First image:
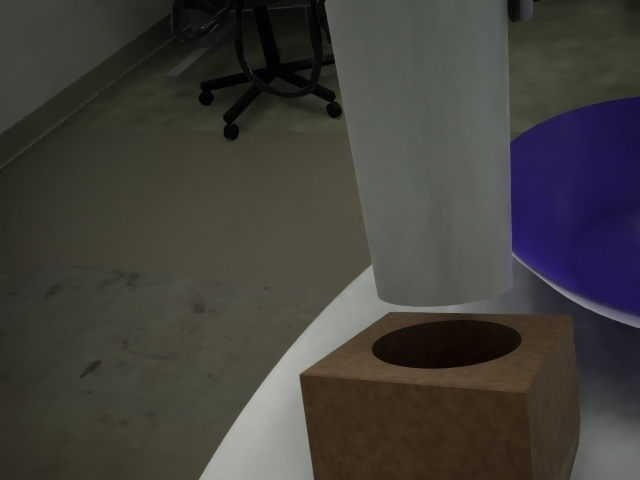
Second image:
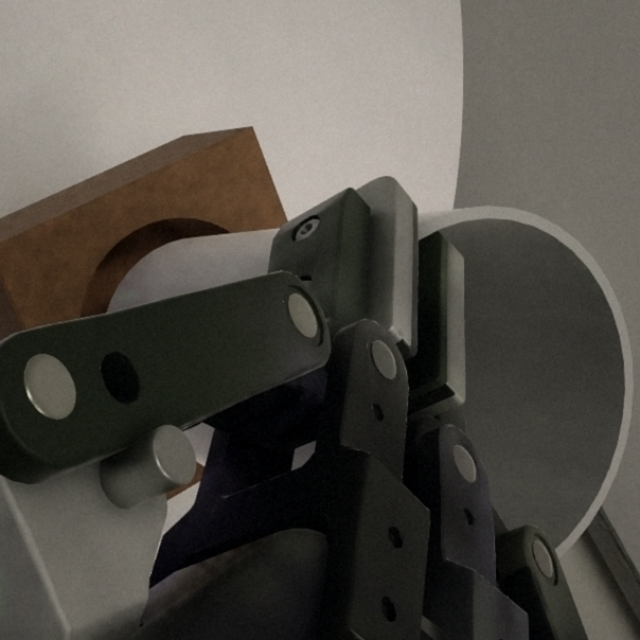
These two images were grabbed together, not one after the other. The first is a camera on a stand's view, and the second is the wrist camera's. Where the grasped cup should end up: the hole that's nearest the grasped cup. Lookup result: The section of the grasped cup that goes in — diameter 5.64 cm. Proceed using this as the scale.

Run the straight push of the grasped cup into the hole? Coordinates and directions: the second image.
No. Move the grasped cup 3 mm toward the top of the picture and 4 mm to the far side. Then guide it straight in.
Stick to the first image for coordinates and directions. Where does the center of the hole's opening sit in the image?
(445, 341)
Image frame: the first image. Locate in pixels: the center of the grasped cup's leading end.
(443, 288)
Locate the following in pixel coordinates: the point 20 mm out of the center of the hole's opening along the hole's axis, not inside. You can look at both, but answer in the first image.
(439, 292)
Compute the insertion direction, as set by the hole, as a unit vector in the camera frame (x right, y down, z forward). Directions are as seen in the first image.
[0.13, 0.98, 0.14]
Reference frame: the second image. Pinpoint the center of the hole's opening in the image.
(181, 325)
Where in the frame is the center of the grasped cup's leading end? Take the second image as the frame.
(199, 340)
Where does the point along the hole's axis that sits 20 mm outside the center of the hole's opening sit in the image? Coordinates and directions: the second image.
(214, 332)
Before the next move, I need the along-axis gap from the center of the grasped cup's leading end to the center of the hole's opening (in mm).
20
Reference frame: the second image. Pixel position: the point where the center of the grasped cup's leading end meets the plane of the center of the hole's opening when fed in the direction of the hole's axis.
(167, 333)
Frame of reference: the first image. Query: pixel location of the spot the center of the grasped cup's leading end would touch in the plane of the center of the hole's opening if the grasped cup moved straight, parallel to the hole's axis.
(449, 338)
